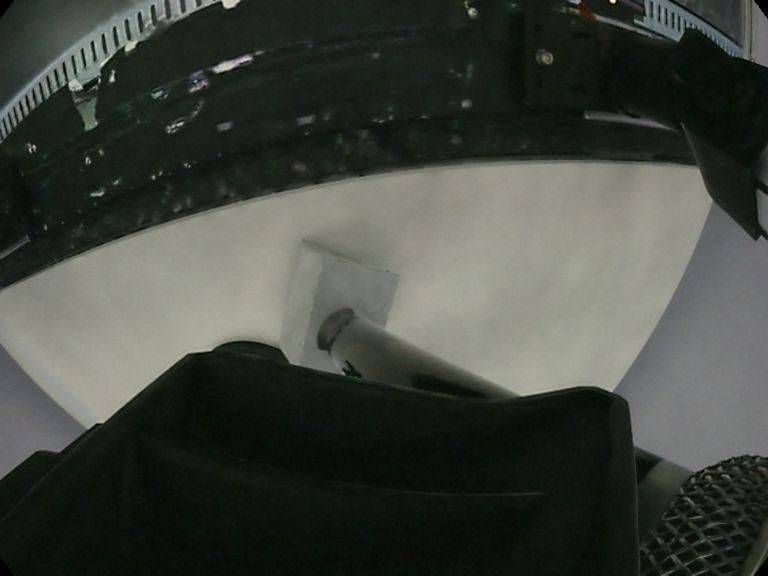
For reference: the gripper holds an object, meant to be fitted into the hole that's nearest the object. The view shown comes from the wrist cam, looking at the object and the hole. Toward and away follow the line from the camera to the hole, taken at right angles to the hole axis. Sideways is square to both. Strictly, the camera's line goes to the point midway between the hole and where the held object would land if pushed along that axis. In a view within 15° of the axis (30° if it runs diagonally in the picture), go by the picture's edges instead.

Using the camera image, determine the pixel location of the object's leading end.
(352, 342)
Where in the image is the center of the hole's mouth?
(344, 336)
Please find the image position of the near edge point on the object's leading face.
(332, 326)
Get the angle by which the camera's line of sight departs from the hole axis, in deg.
33°
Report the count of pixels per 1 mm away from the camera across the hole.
1.3
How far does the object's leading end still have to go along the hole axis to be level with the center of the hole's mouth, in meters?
0.006 m
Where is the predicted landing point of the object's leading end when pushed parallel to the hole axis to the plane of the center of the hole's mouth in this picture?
(348, 339)
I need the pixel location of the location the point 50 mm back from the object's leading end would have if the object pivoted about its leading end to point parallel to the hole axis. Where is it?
(394, 375)
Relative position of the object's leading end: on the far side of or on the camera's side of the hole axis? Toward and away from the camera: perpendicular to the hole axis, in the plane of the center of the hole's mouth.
Far side
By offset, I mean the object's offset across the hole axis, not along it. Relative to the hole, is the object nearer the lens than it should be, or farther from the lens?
Farther
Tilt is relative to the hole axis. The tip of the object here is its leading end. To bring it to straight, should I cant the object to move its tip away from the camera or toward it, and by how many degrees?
Tip toward the camera, 15°
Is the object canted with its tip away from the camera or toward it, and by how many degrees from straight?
Tip away from the camera, 15°
